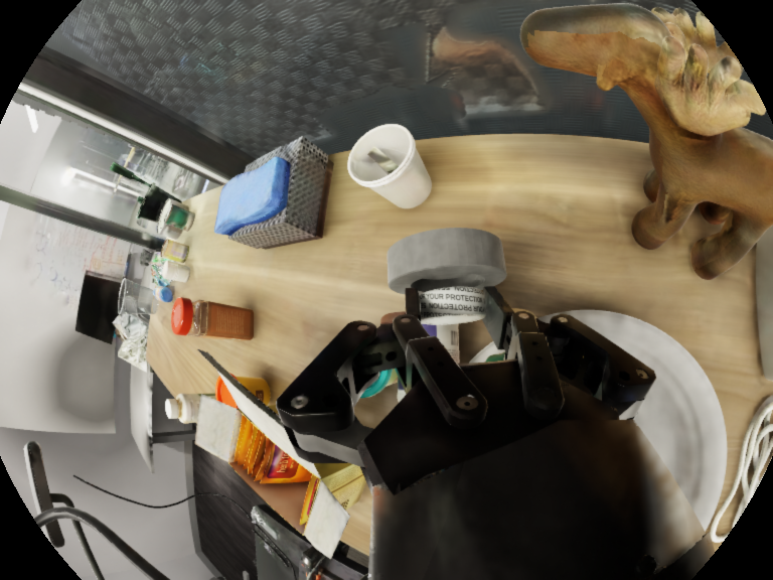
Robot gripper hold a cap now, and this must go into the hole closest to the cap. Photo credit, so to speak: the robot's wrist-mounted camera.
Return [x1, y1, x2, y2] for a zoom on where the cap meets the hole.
[390, 230, 540, 380]
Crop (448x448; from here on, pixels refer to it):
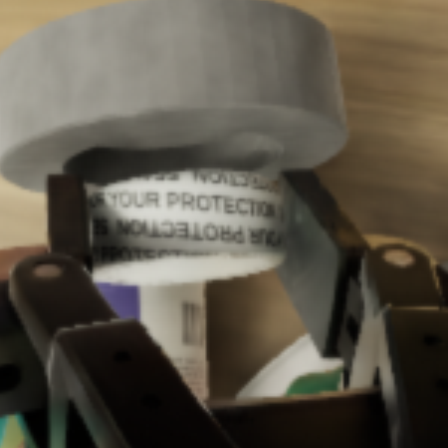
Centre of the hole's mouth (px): (173, 162)
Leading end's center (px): (180, 193)
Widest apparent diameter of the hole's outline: 222 px
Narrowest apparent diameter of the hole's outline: 54 px
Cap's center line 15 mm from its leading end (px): (186, 269)
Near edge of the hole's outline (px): (170, 132)
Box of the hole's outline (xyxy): [62, 130, 283, 187]
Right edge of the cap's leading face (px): (277, 185)
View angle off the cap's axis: 77°
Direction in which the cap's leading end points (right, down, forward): [-0.03, -0.97, 0.25]
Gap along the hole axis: 7.6 mm
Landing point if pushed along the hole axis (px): (177, 156)
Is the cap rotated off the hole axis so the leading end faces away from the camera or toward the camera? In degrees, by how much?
Away, 1°
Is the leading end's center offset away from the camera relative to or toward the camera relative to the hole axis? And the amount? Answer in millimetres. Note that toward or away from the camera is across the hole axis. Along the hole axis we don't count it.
Unclear from this view: probably between 9.0 mm toward and 3.0 mm away. A closer look or another angle would help.
